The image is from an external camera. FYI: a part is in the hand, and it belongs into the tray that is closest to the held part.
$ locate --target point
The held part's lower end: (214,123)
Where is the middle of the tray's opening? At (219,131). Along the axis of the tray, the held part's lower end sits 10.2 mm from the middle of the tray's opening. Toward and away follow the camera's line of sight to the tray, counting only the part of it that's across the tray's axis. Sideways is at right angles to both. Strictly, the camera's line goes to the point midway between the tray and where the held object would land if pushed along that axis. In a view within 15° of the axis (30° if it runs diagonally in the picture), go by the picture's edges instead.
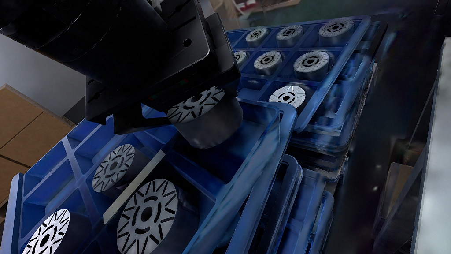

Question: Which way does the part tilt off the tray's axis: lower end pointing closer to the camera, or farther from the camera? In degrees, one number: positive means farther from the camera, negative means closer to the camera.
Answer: -6
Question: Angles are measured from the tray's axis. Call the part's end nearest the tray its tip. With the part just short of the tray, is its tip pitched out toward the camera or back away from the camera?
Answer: Out toward the camera
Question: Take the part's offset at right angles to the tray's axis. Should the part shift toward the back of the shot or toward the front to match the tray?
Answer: Toward the front
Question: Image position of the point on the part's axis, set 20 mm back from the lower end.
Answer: (206,111)
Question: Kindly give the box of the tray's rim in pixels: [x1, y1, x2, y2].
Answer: [169, 95, 278, 187]
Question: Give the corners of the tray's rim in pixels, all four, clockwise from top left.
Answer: (214,95), (278,109), (226,187), (169,149)
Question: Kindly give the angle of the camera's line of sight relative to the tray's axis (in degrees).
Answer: 48
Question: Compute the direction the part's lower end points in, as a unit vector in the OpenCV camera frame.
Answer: [0.44, 0.67, 0.60]
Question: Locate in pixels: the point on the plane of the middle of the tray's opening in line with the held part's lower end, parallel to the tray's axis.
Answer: (218,128)
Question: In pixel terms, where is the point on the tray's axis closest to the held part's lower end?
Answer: (215,126)
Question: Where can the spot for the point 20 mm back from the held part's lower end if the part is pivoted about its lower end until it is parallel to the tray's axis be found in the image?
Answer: (206,112)
